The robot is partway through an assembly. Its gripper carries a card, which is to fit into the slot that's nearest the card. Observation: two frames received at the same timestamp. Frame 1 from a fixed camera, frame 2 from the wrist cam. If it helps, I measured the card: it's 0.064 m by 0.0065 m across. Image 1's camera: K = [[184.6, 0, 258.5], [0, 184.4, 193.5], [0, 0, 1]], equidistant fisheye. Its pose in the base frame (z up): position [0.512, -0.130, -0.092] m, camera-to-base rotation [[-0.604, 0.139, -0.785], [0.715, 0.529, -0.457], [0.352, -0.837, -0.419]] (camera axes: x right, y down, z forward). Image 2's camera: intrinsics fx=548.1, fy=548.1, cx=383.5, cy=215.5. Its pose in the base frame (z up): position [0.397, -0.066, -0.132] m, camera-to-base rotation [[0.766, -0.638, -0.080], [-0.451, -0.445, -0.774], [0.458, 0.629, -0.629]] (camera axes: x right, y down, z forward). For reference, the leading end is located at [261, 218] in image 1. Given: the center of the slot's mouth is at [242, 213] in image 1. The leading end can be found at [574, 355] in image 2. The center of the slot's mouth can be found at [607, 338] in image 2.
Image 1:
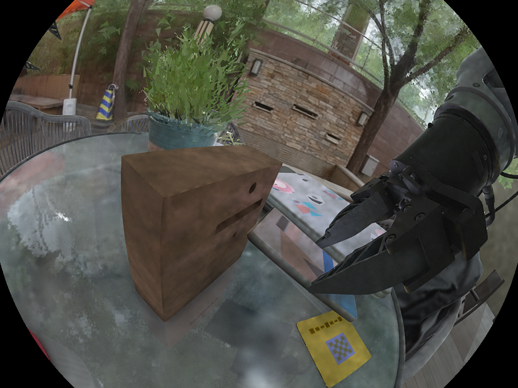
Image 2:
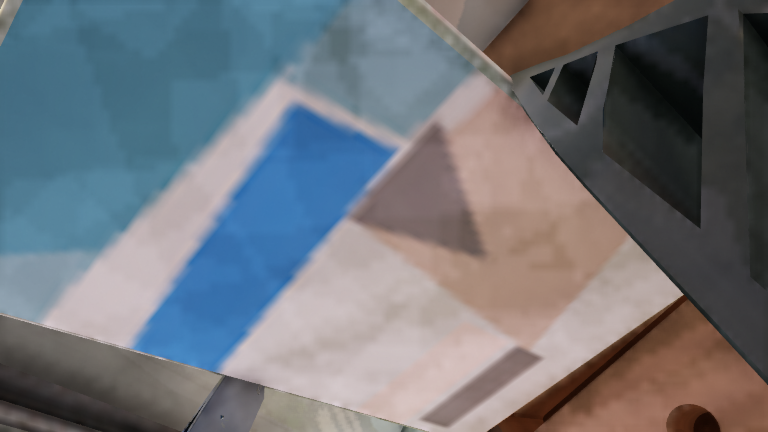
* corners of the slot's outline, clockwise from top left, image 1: [217, 224], [263, 197], [259, 205], [213, 235]
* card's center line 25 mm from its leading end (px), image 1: [285, 239]
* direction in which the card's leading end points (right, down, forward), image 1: [-0.74, -0.67, 0.12]
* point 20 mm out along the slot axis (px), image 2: [578, 323]
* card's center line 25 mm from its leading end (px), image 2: [499, 318]
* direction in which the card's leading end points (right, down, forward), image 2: [0.73, 0.41, 0.54]
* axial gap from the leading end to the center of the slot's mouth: 14 mm
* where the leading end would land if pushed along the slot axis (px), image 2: [595, 363]
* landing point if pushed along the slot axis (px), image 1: [247, 209]
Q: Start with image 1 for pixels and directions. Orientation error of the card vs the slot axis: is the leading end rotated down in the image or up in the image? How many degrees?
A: 10° up
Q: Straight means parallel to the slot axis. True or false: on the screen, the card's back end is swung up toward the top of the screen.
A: False
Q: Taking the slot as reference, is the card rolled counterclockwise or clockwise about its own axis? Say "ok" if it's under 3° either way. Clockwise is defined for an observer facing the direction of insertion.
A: clockwise
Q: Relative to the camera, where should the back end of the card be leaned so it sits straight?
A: Toward the camera
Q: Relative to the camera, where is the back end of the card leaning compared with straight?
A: Away from the camera
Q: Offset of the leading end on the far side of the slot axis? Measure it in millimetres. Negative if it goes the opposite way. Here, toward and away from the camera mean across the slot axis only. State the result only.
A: 4
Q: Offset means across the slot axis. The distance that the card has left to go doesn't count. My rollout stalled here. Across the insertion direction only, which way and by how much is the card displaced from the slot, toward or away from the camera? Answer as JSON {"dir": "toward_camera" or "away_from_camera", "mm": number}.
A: {"dir": "away_from_camera", "mm": 4}
